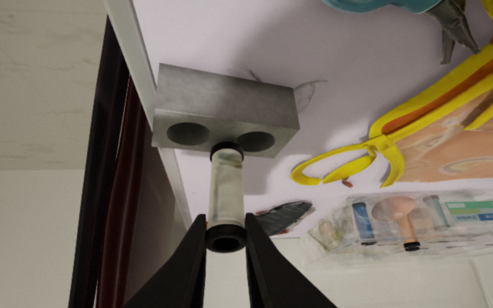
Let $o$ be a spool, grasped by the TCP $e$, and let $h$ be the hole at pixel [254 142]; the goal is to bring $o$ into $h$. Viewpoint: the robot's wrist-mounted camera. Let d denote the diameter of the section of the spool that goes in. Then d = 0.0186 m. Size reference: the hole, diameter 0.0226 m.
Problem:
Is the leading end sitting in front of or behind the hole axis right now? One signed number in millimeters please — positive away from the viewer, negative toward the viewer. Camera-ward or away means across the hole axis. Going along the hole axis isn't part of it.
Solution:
2.8
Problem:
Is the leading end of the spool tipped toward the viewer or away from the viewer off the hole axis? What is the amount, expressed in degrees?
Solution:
Away, 15°
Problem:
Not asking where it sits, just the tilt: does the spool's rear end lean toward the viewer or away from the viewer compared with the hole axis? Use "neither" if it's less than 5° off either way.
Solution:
Toward
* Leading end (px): [226, 152]
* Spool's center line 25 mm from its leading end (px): [227, 189]
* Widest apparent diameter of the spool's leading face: 33 px
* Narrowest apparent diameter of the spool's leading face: 23 px
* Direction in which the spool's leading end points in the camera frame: [-0.07, -0.73, 0.68]
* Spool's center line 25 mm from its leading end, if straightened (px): [228, 195]
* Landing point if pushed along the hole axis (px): [226, 146]
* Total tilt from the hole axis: 15°
